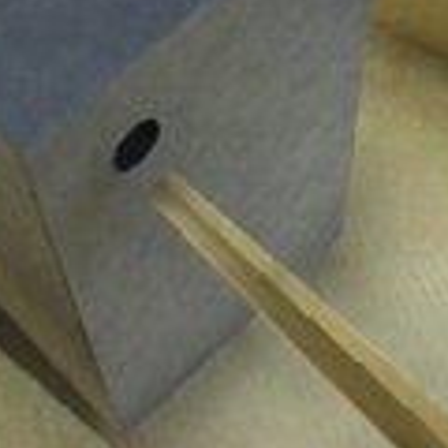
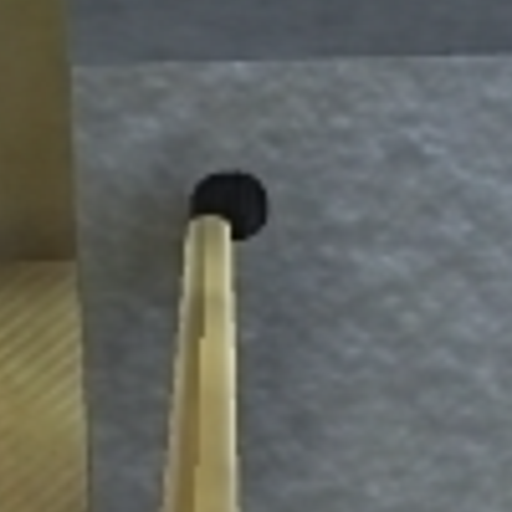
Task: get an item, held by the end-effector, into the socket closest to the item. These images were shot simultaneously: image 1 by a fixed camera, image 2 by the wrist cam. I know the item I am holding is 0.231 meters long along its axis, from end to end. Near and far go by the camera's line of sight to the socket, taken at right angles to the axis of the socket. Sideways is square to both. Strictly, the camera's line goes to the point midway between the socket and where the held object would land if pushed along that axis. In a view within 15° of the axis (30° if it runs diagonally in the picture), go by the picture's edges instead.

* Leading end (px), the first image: (162, 186)
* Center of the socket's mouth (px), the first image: (136, 145)
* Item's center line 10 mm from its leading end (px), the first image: (258, 277)
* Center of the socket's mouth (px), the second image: (229, 207)
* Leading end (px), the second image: (209, 234)
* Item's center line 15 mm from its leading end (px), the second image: (205, 354)
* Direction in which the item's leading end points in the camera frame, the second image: [-0.03, -0.65, 0.76]
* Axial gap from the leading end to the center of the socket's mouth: 4.3 mm
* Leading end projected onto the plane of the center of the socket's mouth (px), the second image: (206, 202)
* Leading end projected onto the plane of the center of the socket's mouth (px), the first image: (122, 154)
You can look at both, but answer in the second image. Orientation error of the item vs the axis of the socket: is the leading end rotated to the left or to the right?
Right
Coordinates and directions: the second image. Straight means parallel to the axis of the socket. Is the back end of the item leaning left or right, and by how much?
Left, 4°
